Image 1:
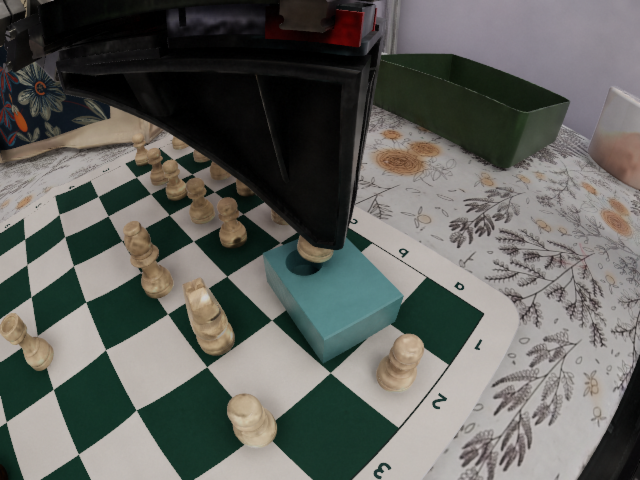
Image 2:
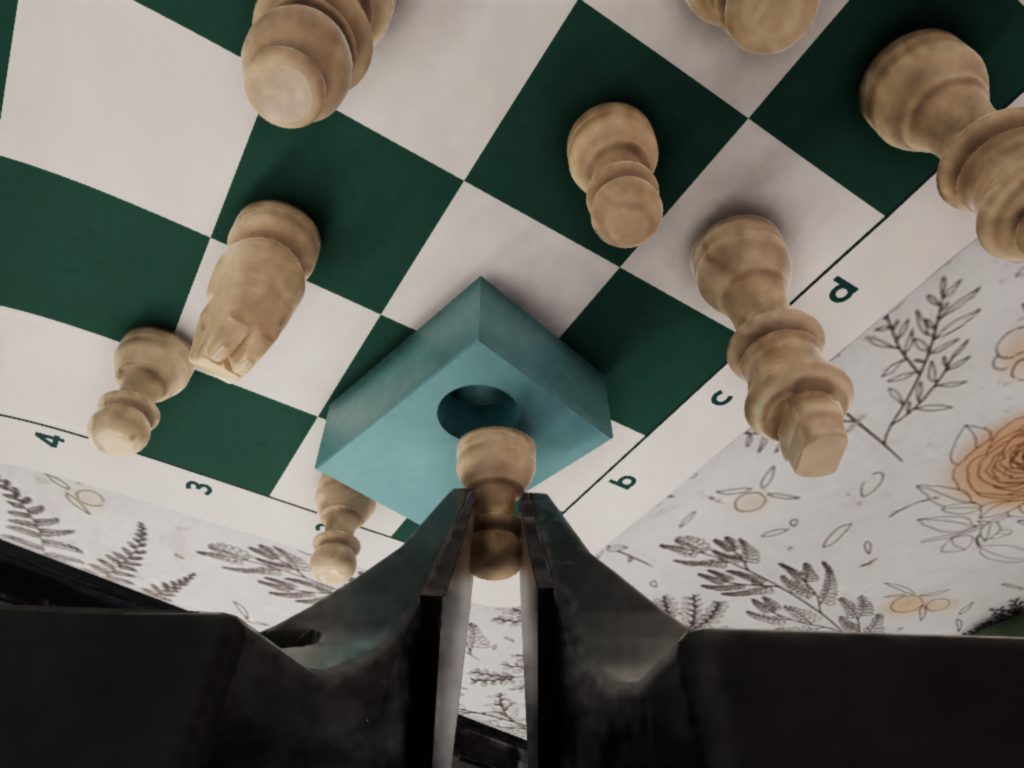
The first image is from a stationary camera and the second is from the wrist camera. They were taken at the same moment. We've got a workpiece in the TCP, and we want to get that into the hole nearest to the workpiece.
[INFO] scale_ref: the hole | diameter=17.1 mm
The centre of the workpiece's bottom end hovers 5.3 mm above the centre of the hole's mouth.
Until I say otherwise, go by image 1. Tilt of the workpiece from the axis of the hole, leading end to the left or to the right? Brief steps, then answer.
Leading end at [315, 249]
10 mm back along its center line: [319, 233]
If it were straight, that would be at [315, 232]
The difference has a component of 3.6 px to the right
At about 2.35 px/mm, that's 3.6 / 2.35 = 1.5 mm
Its back end leans asin(1.5 / 10) = 9° that way, so its leading end points to the left
Answer: left
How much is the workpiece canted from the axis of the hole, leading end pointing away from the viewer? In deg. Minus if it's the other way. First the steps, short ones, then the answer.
Leading end at [315, 249]
10 mm back along its center line: [319, 233]
If it were straight, that would be at [315, 232]
The difference has a component of 1.0 px toward the viewer
At about 1.56 px/mm, that's 1.0 / 1.56 = 0.6 mm
Its back end leans asin(0.6 / 10) = 3° that way, so its leading end points away from the viewer
Answer: +3
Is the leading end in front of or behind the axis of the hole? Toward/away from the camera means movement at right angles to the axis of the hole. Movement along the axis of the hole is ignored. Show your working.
Image 1: leading end at [315, 249], hole at [304, 261]
Image 2: leading end at [496, 447], hole at [478, 414]
Let g be the gap along the axis, d the offset away from image 1's camera, and s the offset to the right in image 1
s ≈ 5.0 mm
In image 1 it looks 5.4 mm out along the axis: 0.69 g + 0.72 d - 0.02 s = 5.4
In image 2 it looks 6.6 mm out along the axis: 0.72 g - 0.21 d + 0.66 s = 6.6
Solving: g = 5.3 mm, d = 2.5 mm
Answer: behind
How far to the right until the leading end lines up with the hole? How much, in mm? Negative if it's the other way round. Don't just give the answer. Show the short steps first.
Leading end at [315, 249], hole at [304, 261]
Gap along the axis ≈ 5.3 mm
Pushed straight in, it lands at [315, 257]
Its miss has a component of 11.0 px to the right
Scale that way ≈ 2.2 px/mm
Offset = 11.0 / 2.2 = 5.0 mm
Answer: -5.0
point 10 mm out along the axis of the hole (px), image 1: [303, 245]
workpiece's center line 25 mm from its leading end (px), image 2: [493, 561]
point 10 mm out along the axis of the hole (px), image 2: [477, 450]
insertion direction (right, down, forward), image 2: [-0.01, -0.69, 0.73]
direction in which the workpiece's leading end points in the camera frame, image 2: [0.01, -0.80, 0.60]
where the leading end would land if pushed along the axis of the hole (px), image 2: [496, 428]
